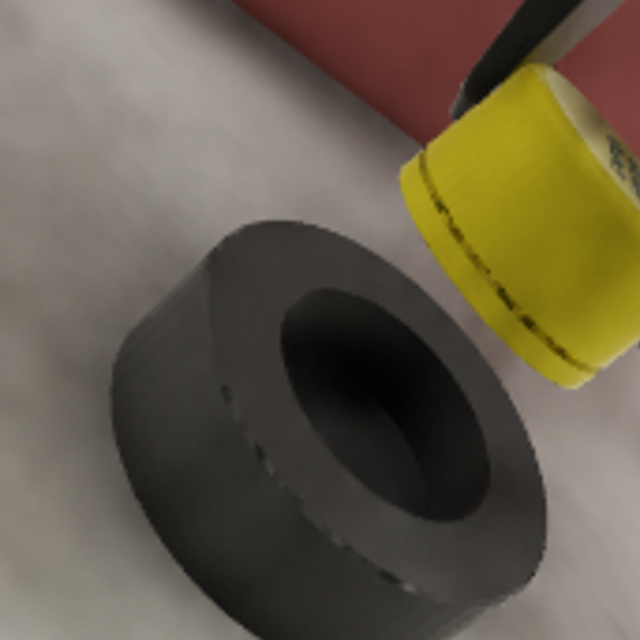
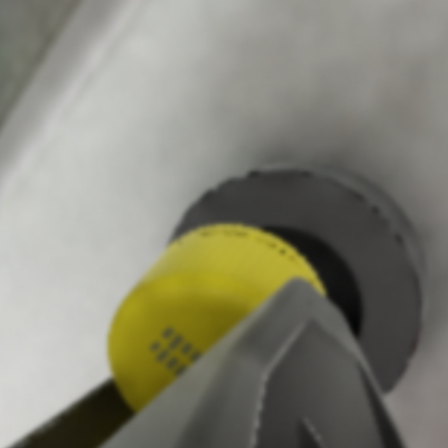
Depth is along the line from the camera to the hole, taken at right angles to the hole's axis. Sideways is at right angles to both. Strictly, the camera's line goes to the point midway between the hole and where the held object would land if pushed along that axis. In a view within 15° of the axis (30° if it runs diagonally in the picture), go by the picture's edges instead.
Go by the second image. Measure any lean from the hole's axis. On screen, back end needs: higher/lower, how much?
Higher, 10°
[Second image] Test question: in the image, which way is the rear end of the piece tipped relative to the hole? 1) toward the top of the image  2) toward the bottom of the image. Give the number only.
2
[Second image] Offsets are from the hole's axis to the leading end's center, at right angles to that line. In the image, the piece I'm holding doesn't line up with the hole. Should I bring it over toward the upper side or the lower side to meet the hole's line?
lower
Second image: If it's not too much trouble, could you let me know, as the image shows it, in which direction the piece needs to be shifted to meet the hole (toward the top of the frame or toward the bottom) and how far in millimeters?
Toward the bottom of the frame, 7.1 mm
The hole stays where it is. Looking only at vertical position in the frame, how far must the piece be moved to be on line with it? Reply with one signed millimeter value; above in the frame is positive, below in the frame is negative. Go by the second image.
-7.1 mm
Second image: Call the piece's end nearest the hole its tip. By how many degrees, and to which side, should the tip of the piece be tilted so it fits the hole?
6° to the right
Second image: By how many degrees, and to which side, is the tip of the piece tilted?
6° to the left
